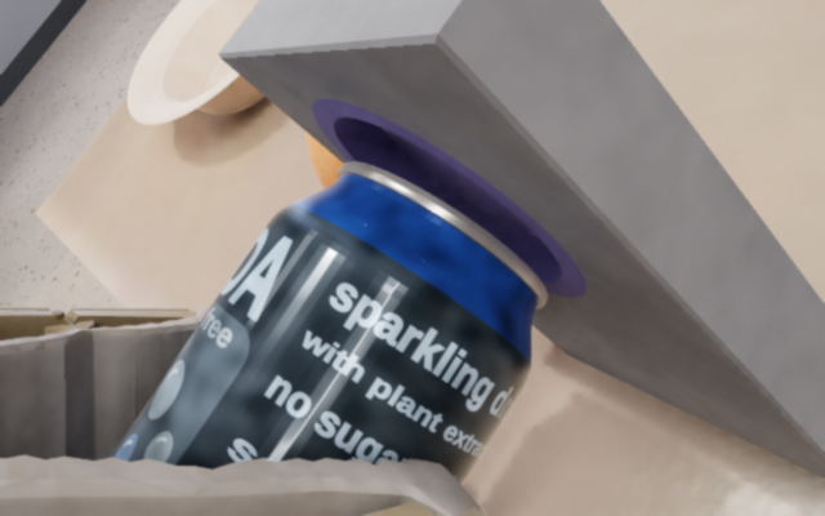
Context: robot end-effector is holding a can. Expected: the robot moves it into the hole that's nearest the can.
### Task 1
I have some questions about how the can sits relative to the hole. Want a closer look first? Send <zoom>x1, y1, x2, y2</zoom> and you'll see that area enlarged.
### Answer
<zoom>210, 26, 700, 516</zoom>
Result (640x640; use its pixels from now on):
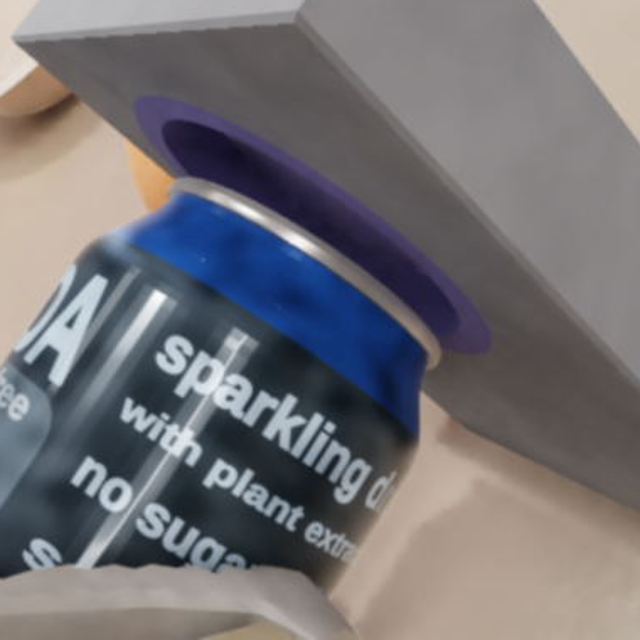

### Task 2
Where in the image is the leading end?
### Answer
[306, 269]

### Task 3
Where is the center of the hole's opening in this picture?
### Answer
[306, 233]

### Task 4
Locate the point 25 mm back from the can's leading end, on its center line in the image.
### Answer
[225, 391]

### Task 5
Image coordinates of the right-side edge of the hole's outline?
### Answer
[452, 334]

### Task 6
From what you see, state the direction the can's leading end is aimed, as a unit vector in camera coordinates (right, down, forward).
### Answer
[0.55, -0.83, 0.13]

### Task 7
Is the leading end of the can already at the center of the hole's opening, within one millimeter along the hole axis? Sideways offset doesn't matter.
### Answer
no

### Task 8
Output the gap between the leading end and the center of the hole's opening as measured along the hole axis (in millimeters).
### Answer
4 mm

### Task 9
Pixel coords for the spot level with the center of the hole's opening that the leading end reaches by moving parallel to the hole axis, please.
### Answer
[320, 248]

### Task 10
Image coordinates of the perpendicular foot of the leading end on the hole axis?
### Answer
[292, 254]

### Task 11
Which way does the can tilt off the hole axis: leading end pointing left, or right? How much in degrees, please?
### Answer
left, 1°

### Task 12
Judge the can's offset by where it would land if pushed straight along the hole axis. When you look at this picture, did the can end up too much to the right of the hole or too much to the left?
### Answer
right

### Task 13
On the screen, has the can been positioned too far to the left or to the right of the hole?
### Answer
It has been positioned too far to the right.
